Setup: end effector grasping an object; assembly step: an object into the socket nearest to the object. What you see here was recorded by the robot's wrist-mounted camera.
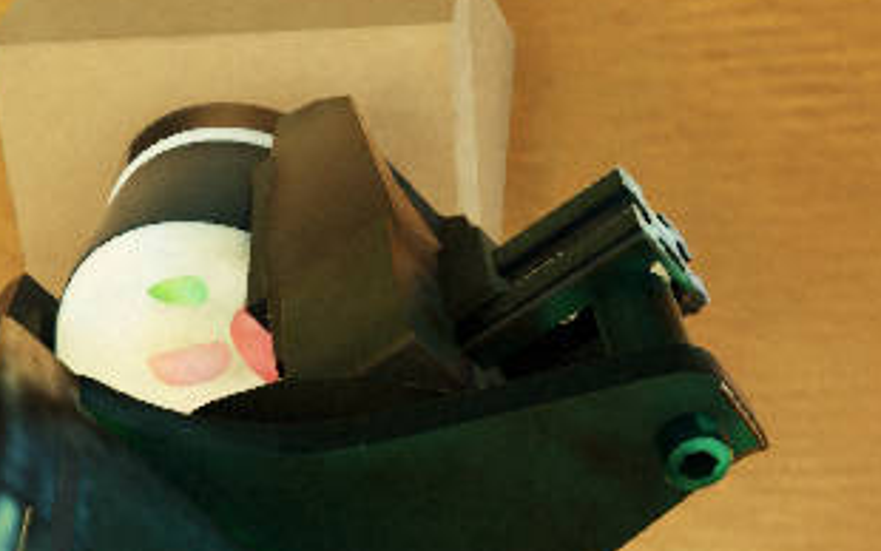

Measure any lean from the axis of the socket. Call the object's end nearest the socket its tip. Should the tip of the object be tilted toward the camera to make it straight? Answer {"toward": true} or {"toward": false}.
{"toward": true}
